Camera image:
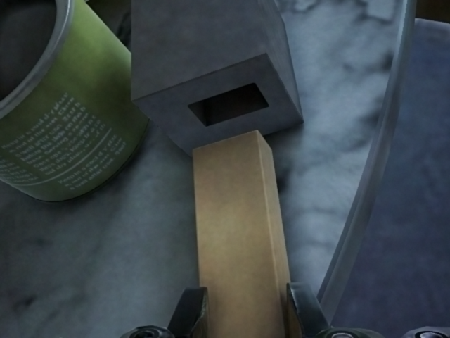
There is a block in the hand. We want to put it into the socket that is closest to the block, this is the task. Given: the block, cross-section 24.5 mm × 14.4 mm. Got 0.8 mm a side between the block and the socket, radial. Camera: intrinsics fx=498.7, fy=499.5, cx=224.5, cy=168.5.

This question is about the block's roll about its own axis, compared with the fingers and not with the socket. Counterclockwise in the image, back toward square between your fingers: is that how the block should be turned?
No
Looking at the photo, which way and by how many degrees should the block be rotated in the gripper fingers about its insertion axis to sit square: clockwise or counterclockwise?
clockwise, 20°
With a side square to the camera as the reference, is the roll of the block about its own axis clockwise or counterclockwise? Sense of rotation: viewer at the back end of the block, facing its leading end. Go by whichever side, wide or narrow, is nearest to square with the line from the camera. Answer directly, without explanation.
Counterclockwise
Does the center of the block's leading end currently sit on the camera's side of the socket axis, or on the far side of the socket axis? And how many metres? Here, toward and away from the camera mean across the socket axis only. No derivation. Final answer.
0.002 m to the far side
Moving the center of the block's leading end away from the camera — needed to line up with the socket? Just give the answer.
No
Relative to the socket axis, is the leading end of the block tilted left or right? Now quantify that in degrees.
1° right
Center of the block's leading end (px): (232, 148)
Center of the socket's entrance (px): (228, 105)
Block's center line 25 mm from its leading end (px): (238, 214)
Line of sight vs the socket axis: 54°
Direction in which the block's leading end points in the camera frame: [-0.08, -0.87, 0.49]
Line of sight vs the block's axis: 58°
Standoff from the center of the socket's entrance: 0.017 m
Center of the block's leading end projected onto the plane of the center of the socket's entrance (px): (227, 108)
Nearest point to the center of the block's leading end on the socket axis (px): (233, 145)
